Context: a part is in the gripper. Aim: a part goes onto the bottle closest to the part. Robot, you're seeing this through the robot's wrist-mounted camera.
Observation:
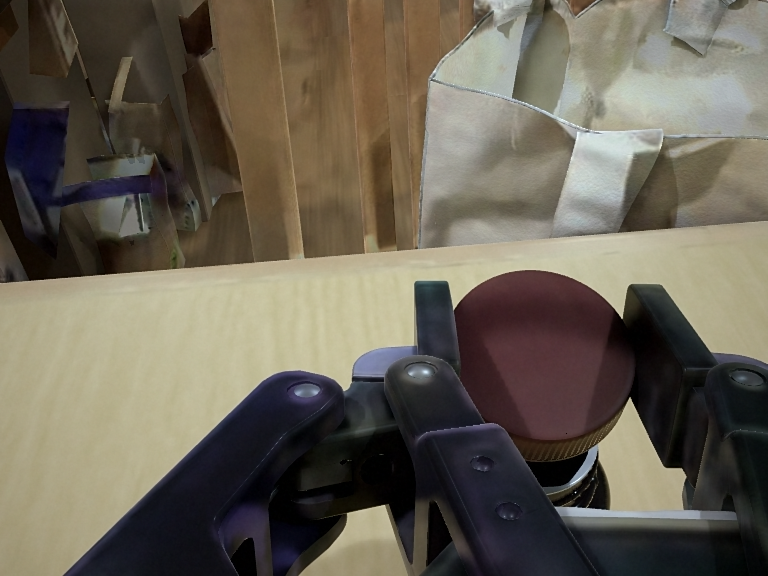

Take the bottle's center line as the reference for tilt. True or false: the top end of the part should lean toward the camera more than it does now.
False
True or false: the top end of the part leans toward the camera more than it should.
True
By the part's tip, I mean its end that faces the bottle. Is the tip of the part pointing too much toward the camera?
No
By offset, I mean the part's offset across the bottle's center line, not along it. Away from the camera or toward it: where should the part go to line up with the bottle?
Away from it
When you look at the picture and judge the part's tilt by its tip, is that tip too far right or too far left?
The tip is too far left.
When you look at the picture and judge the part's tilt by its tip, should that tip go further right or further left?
The tip should go further right.
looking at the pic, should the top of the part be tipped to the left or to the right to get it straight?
left
